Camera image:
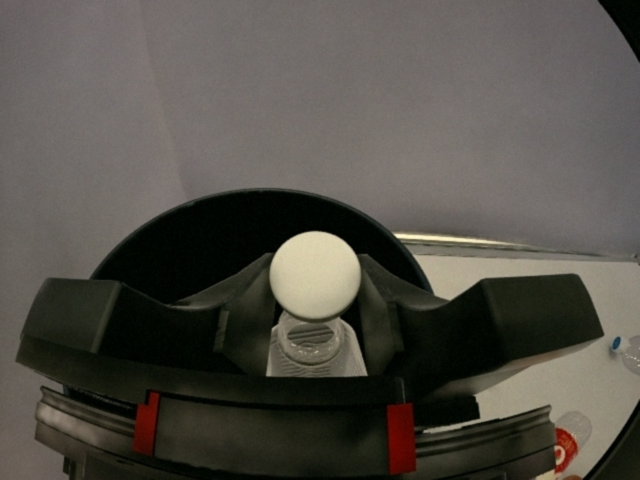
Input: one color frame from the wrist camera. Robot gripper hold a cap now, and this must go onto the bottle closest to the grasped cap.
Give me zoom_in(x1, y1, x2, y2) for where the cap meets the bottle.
zoom_in(250, 210, 410, 370)
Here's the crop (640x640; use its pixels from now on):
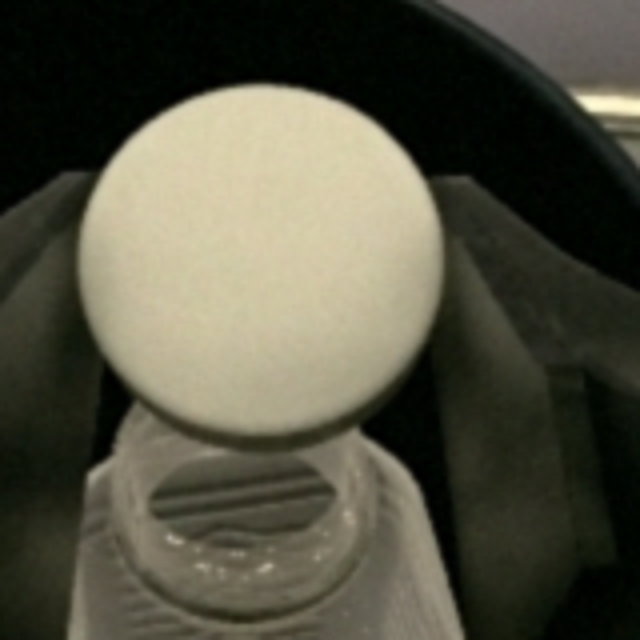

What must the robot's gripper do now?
Tilt the cap's tail end 23 degrees away from the camera, pivoting on its bottom. Shift the cap 3.9 mm left and 1.9 mm away from the camera. Then push it straight on.
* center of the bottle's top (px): (238, 448)
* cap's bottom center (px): (263, 282)
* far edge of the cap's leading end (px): (254, 123)
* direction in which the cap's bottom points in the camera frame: [0.01, 0.39, 0.92]
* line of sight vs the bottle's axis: 31 degrees
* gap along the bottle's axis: 40.1 mm
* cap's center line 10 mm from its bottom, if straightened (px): (261, 225)
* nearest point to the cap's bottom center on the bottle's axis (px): (228, 271)
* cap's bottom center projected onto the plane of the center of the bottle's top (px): (267, 458)
